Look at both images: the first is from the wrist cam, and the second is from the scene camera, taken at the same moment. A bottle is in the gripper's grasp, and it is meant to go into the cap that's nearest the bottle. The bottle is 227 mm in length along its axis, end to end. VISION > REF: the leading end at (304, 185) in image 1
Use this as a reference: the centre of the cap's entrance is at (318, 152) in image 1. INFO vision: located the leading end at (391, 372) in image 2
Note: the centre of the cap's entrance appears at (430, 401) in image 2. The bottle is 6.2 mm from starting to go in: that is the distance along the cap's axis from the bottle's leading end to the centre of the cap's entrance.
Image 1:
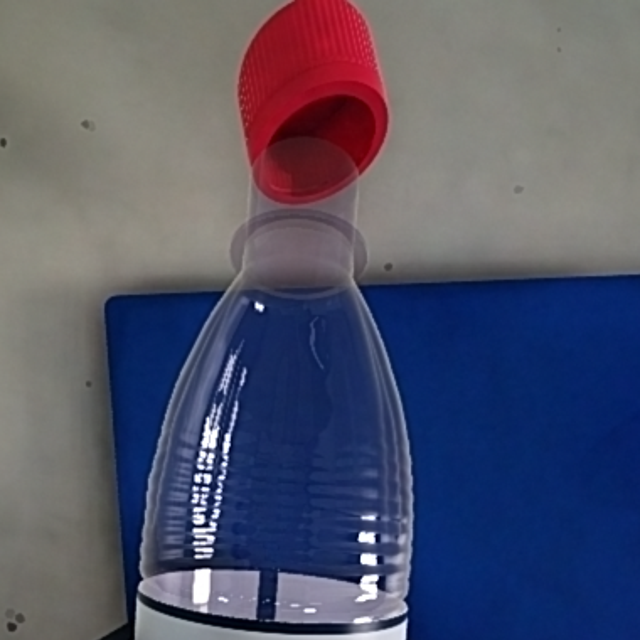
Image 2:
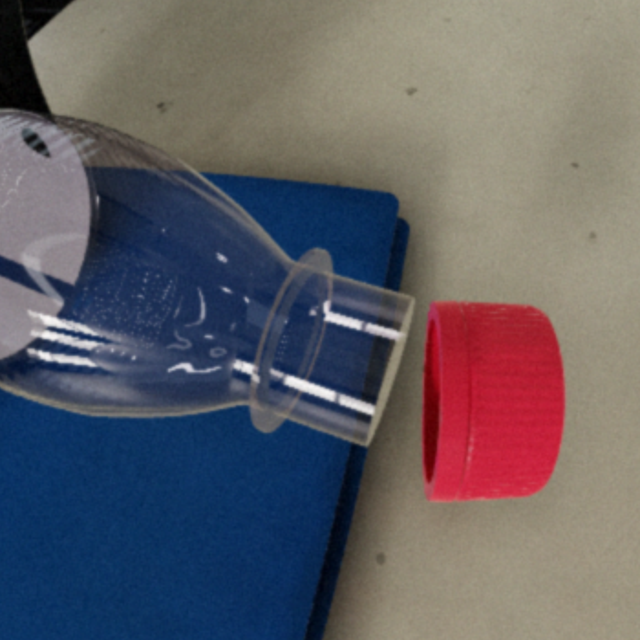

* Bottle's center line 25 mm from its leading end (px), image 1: (295, 296)
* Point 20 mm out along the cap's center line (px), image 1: (336, 240)
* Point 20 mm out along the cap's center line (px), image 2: (305, 397)
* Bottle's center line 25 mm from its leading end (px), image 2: (253, 327)
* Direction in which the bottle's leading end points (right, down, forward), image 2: [0.93, 0.28, -0.24]
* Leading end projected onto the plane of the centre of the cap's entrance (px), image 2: (430, 373)
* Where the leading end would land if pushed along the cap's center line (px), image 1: (298, 157)
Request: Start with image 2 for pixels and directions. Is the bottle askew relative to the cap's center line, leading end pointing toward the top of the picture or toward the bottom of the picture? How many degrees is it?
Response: 17° down
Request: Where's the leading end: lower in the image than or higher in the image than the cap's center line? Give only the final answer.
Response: Higher
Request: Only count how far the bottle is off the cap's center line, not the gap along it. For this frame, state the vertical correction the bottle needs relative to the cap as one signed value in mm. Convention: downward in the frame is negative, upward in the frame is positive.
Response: -4.4 mm
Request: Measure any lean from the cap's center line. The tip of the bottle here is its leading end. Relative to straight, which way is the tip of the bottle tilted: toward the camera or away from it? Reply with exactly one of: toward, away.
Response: toward
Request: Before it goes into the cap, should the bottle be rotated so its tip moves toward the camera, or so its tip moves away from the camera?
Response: It should be rotated so its tip moves away from the camera.
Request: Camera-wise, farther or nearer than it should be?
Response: Farther
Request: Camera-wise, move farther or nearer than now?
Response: Nearer
